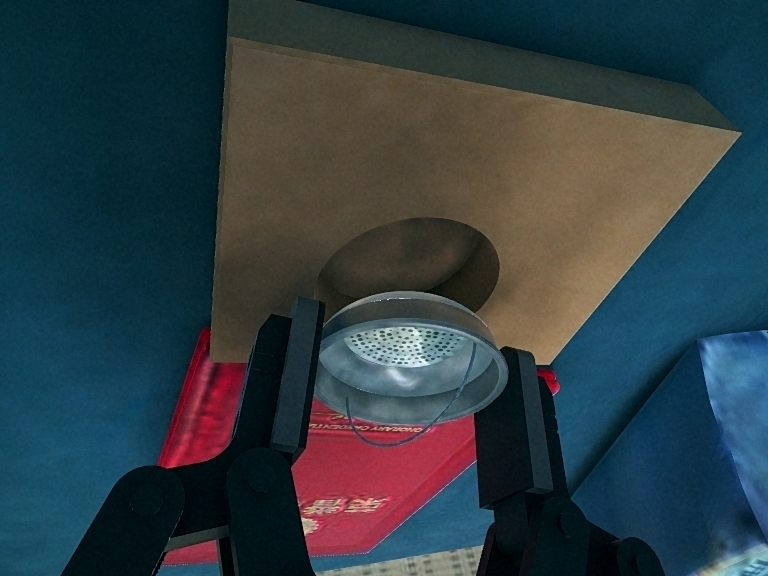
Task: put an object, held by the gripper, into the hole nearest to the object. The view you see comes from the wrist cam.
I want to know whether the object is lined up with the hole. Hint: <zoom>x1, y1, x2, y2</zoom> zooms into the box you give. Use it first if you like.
<zoom>210, 130, 570, 490</zoom>
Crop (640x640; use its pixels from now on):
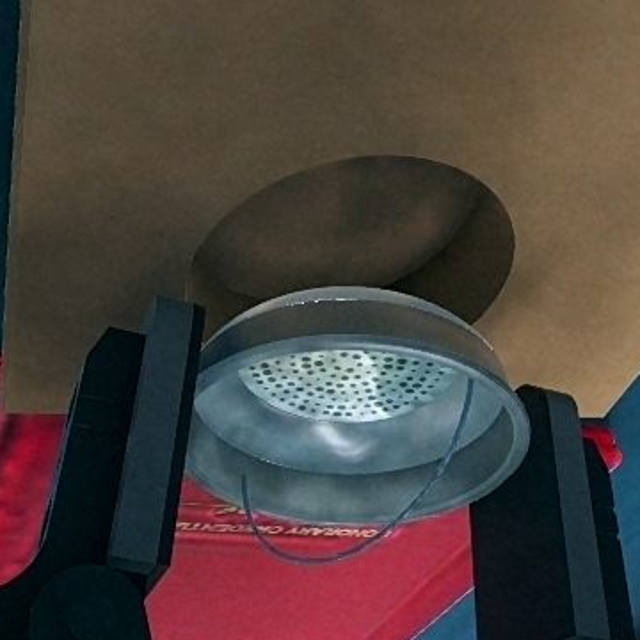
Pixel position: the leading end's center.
(346, 361)
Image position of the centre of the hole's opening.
(352, 283)
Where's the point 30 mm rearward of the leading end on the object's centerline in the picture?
(346, 547)
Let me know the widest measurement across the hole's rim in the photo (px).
337 px
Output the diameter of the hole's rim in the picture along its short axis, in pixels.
216 px
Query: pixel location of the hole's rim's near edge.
(323, 163)
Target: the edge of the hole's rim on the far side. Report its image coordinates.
(374, 375)
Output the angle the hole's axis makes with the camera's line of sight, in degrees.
50°
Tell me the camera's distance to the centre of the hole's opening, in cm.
14.8 cm
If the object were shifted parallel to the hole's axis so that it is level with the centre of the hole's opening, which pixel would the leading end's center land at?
(333, 307)
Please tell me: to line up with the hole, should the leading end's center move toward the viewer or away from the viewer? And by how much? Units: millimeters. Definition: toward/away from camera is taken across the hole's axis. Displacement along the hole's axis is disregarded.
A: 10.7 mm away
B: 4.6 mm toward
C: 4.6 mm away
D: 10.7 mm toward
B
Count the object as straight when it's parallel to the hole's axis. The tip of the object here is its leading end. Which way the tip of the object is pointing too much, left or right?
It points too much to the right.
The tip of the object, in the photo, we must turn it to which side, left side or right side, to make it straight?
left
